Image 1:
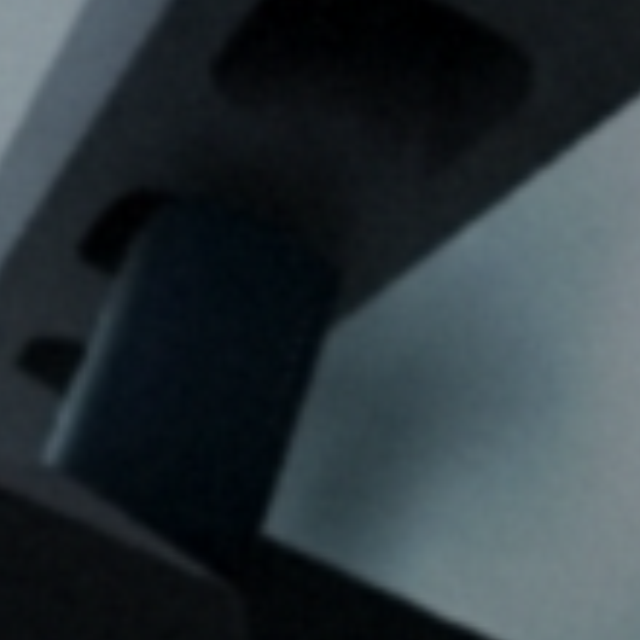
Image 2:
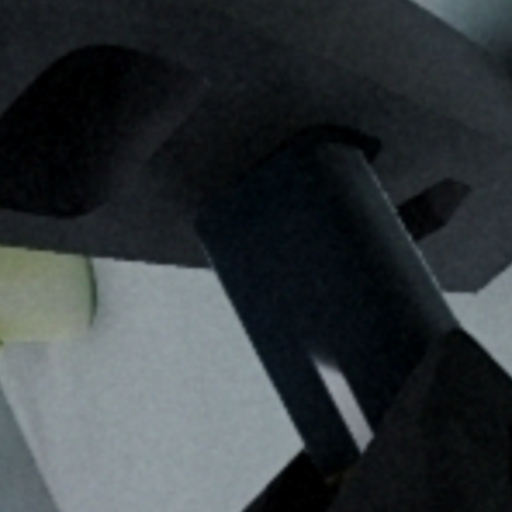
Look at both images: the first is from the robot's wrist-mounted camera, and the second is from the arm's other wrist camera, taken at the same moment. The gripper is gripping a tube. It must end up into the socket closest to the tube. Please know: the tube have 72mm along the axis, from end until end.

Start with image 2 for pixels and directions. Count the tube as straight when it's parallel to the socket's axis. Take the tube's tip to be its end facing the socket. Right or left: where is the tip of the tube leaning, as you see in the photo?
right

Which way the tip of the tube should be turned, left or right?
It should be turned to the left.

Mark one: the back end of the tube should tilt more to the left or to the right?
right

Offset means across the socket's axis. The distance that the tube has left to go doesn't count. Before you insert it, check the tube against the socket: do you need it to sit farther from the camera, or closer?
Farther

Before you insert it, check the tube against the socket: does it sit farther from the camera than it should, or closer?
Closer

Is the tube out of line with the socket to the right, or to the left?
left

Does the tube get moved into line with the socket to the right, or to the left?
right

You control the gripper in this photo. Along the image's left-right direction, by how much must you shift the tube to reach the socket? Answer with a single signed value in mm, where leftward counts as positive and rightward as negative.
-1.9 mm

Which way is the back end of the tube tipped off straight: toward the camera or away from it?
The back end is tipped away from the camera.
